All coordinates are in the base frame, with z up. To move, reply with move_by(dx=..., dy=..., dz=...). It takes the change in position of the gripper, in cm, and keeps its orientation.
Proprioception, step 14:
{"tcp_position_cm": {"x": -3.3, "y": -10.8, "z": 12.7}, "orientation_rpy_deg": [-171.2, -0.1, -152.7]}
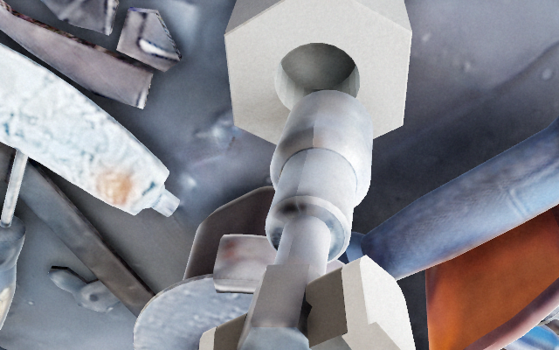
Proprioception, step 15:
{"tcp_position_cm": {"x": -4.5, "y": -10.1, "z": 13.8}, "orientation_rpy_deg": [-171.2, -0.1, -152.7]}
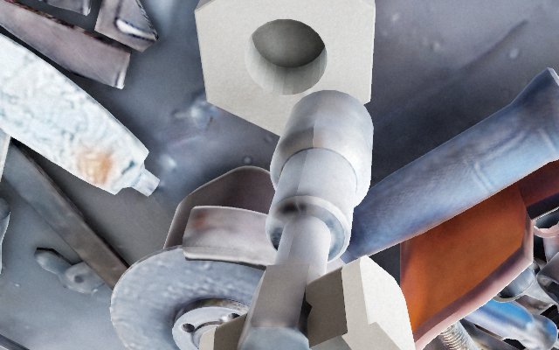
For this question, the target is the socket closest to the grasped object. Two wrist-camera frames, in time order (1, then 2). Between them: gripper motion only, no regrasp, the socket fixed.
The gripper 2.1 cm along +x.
move_by(dx=2.1, dy=0.0, dz=0.0)

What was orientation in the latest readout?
[-171.2, -0.1, -152.7]

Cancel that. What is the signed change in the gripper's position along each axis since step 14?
{"x": -1.2, "y": 0.7, "z": 1.1}

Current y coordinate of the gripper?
-10.1
